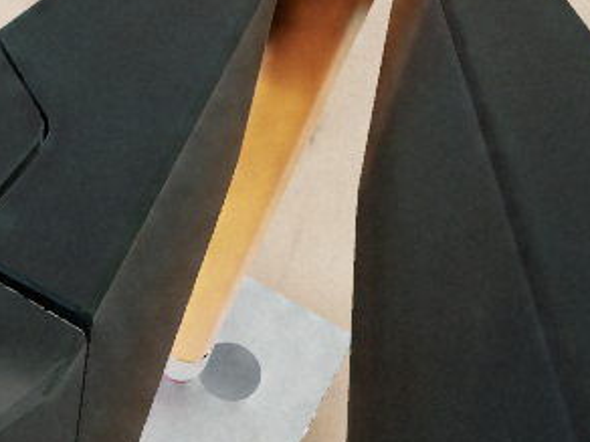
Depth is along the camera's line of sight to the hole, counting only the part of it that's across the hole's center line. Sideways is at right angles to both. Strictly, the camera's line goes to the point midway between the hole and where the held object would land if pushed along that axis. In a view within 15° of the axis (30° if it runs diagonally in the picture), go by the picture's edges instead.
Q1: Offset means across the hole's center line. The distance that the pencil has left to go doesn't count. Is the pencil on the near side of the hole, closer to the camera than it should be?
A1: Yes
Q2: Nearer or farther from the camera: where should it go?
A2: farther
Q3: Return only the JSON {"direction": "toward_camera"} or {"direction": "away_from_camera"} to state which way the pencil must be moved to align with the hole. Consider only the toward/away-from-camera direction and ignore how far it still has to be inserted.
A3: {"direction": "away_from_camera"}
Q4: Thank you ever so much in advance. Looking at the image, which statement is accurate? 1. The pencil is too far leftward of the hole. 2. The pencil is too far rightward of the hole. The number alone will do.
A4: 1
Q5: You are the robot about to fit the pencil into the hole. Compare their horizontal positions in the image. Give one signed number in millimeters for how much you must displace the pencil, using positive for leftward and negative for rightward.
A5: -8 mm
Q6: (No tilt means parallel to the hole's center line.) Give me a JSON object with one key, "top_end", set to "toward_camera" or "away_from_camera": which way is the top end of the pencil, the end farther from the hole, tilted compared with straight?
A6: {"top_end": "toward_camera"}
